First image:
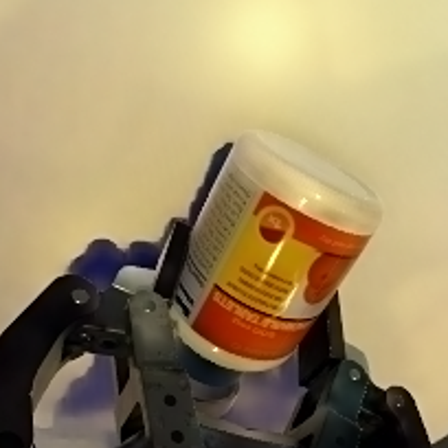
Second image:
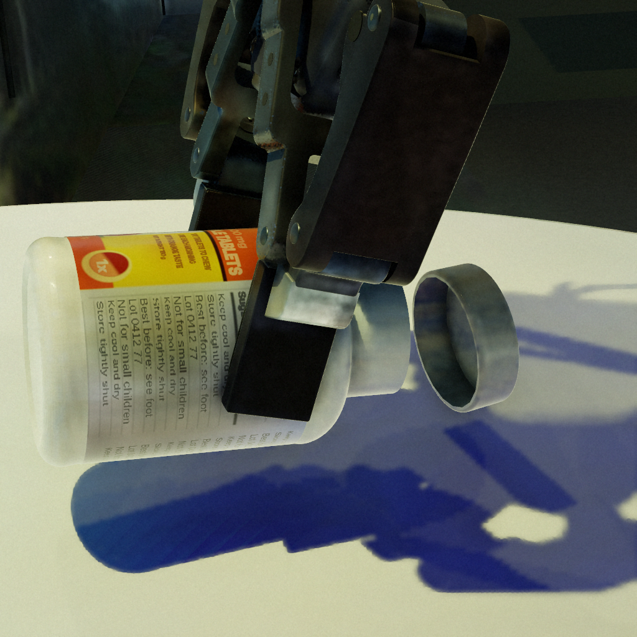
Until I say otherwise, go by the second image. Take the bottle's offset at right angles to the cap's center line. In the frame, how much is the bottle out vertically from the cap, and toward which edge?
7 mm, toward the top edge
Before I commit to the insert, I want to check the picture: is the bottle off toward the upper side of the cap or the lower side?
It's off toward the upper side in the picture.
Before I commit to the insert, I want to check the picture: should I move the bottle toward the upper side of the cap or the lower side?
Move it toward the lower side in the picture.
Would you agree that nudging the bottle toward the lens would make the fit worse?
Yes
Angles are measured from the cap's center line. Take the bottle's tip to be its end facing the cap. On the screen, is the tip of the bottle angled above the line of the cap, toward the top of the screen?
No
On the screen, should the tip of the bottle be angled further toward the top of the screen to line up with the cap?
Yes
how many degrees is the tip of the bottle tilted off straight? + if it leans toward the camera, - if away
+2.3°
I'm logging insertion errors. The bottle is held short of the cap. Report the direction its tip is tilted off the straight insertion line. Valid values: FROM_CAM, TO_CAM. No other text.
TO_CAM
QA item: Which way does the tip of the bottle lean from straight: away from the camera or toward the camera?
The tip leans 2.3° toward the camera.
